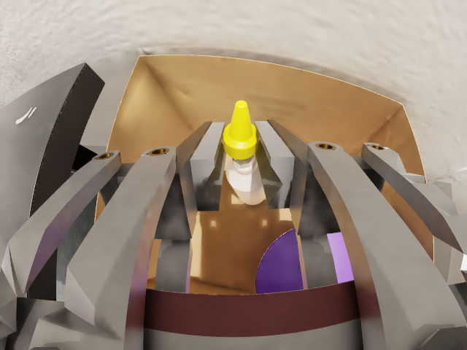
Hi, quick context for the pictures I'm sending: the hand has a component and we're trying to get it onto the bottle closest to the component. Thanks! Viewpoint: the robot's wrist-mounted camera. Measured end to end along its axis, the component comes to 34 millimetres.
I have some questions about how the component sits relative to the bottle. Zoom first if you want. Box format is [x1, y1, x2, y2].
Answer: [180, 80, 280, 180]
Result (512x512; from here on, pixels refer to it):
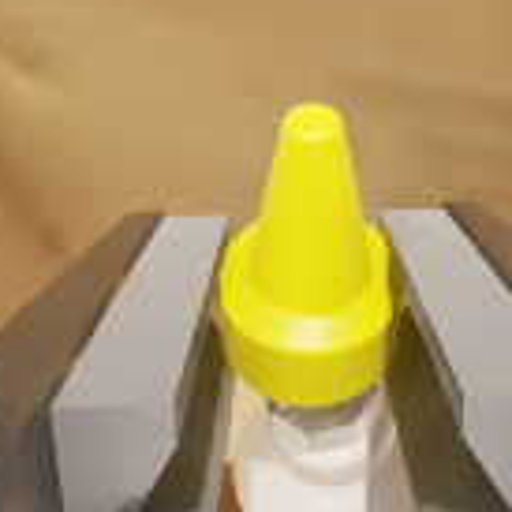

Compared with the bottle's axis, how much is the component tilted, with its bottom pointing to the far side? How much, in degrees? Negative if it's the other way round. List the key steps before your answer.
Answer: If it were straight, the component would be seen about 25° from end-on
It's seen about 35° from end-on
Its rear end leans 35 - 25 = 10° to the far side, so its bottom points to the near side
Answer: -10

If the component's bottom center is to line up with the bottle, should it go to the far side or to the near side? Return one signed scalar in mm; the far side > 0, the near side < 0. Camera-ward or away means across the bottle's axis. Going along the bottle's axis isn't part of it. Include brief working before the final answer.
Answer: Bottom at [309, 336], bottle at [319, 377]
Gap along the axis ≈ 13.9 mm
Pushed straight on, it lands at [321, 380]
Its miss has a component of 3.5 px to the near side
Scale that way ≈ 7.22 px/mm
Offset = 3.5 / 7.22 = 0.5 mm
Answer: 0.5

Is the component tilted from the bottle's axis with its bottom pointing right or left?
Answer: left

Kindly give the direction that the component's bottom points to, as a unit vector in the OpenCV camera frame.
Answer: [0.02, 0.45, 0.89]

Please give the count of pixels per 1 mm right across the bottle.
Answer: 7.8

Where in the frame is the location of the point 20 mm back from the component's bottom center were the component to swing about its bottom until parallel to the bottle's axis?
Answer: [285, 253]

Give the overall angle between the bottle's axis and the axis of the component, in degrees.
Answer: 13

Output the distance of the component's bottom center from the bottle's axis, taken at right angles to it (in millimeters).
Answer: 0.5
